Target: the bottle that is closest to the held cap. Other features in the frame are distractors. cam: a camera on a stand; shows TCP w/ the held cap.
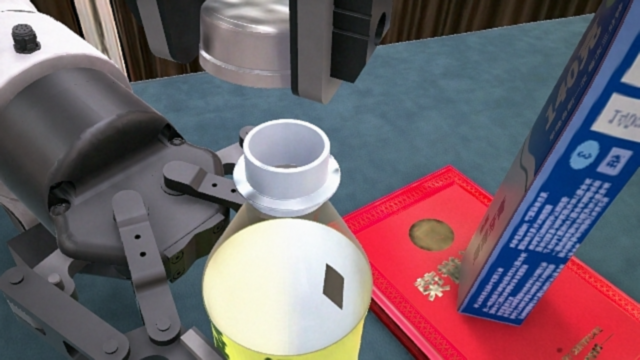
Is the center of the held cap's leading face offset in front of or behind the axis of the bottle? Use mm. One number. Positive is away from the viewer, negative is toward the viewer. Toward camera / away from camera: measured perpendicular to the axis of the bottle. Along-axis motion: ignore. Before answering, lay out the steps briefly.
Lower end at [262, 62], bottle at [286, 143]
Gap along the axis ≈ 32.2 mm
Pushed straight on, it lands at [266, 169]
Its miss has a component of 26.1 px toward the viewer
Scale that way ≈ 2.3 px/mm
Offset = 26.1 / 2.3 = 11.3 mm
So: -11.3
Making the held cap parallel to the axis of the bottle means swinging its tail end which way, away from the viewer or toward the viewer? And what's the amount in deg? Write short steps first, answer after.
Lower end at [262, 62]
10 mm back along its center line: [264, 19]
If it were straight, that would be at [260, 21]
The difference has a component of 2.9 px away from the viewer
At about 2.07 px/mm, that's 2.9 / 2.07 = 1.4 mm
Its tail end leans asin(1.4 / 10) = 8° that way, so its lower end points toward the viewer
So: 8 deg toward
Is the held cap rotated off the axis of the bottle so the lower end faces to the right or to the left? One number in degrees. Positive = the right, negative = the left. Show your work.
Lower end at [262, 62]
10 mm back along its center line: [264, 19]
If it were straight, that would be at [260, 21]
The difference has a component of 3.8 px to the right
At about 4.66 px/mm, that's 3.8 / 4.66 = 0.8 mm
Its tail end leans asin(0.8 / 10) = 5° that way, so its lower end points to the left
So: -5
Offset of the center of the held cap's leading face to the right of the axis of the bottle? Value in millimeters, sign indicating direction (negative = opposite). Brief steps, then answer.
Lower end at [262, 62], bottle at [286, 143]
Gap along the axis ≈ 32.2 mm
Pushed straight on, it lands at [266, 169]
Its miss has a component of 20.9 px to the left
Scale that way ≈ 3.62 px/mm
Offset = 20.9 / 3.62 = 5.8 mm
So: -5.8
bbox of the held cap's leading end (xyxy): [199, 41, 323, 89]
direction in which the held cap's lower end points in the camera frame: [-0.11, 0.83, 0.55]
